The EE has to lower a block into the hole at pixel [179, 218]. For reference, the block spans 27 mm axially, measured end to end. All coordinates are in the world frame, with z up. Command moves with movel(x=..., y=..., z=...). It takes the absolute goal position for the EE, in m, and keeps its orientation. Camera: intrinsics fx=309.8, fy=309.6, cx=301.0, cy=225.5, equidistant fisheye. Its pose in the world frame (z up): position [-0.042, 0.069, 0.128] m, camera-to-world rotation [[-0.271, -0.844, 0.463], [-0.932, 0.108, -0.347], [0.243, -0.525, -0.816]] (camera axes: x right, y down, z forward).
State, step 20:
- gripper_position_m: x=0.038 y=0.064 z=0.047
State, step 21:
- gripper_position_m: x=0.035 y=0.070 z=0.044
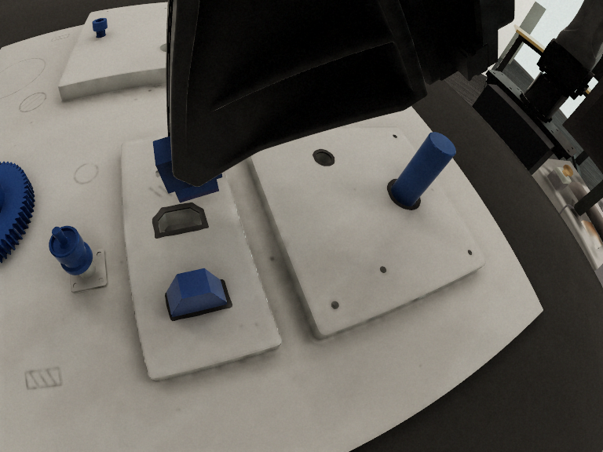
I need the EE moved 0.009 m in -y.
movel(x=0.035, y=0.061, z=0.044)
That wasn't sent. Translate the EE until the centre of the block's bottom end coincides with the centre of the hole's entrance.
movel(x=0.030, y=0.079, z=0.031)
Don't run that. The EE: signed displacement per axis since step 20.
x=-0.003 y=0.006 z=-0.003
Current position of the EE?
x=0.035 y=0.070 z=0.044
